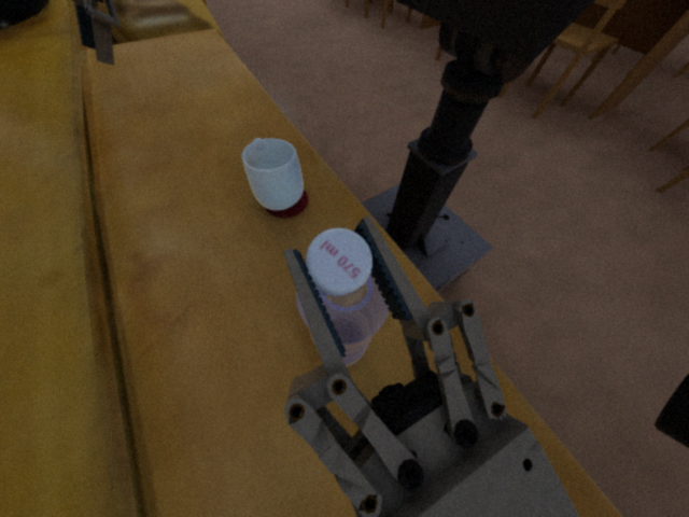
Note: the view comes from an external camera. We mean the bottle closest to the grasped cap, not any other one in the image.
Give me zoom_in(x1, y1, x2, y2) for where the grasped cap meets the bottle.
zoom_in(280, 190, 400, 310)
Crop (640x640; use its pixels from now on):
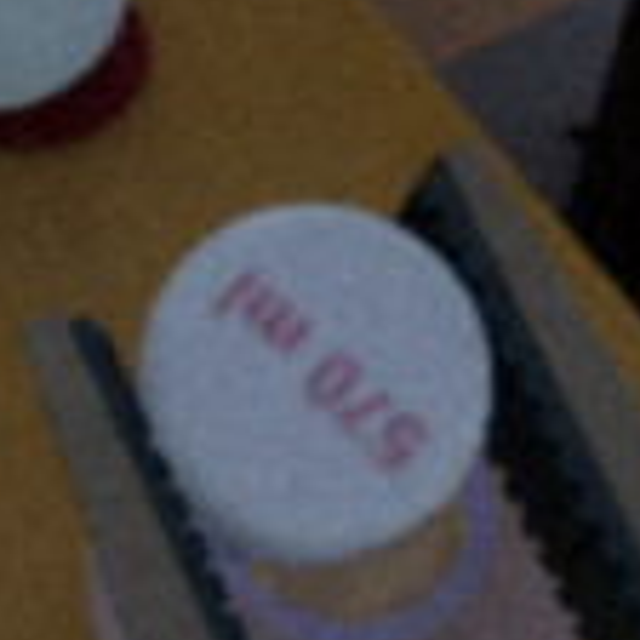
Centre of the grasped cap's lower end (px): (294, 407)
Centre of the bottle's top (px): (344, 455)
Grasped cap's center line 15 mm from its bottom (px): (313, 381)
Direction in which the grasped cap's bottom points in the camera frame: [-0.16, 0.20, 0.97]
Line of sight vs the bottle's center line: 25°
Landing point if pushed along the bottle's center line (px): (295, 435)

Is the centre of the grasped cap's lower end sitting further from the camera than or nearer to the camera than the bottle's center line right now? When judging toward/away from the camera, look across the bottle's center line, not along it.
Further

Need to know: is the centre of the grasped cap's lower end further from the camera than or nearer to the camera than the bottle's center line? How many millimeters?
Further, 2.5 mm

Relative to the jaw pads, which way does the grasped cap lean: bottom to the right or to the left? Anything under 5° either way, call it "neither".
neither

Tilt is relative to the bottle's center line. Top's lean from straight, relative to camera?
18° toward the camera.

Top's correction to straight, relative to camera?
18° away from the camera.

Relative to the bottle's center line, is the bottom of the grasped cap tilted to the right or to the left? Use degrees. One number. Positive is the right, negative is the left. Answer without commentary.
-8

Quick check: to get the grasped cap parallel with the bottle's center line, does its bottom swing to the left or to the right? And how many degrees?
Right, 8°
